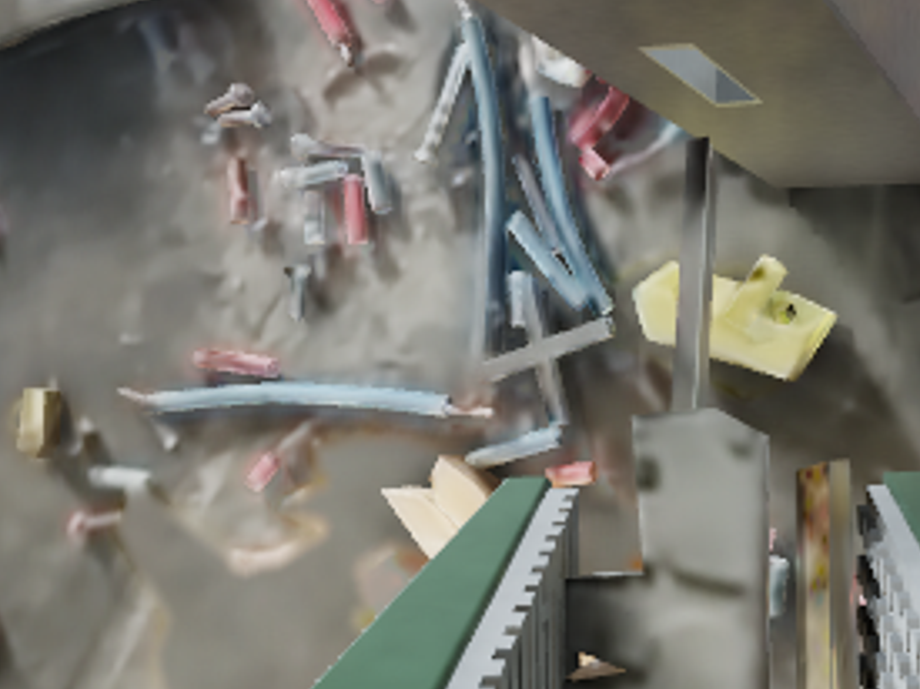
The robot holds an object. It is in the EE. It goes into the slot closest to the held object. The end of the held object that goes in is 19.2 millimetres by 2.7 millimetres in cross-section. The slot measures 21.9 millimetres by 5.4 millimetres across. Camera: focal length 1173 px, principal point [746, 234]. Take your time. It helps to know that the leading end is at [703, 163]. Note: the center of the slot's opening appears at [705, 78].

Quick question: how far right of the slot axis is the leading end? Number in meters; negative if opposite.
0.0001
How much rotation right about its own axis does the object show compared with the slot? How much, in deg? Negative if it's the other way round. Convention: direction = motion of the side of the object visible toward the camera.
16
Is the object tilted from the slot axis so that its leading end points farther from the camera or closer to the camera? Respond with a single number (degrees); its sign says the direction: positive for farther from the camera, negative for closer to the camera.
7
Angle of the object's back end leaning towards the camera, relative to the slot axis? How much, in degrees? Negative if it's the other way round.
7
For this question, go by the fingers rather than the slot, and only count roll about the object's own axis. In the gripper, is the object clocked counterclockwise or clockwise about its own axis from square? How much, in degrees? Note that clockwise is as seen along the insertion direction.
3° counterclockwise
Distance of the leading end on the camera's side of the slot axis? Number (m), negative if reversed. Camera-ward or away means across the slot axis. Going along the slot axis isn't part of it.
-0.0051
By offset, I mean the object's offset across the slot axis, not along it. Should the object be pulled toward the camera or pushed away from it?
pulled
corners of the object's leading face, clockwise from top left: [687, 135], [708, 136], [718, 187], [699, 186]
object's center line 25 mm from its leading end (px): [697, 376]
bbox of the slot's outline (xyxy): [645, 48, 753, 102]
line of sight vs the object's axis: 72°
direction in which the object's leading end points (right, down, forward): [0.02, -0.97, 0.26]
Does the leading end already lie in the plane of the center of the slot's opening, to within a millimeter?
no
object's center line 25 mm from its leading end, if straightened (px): [697, 378]
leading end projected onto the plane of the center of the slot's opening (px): [705, 90]
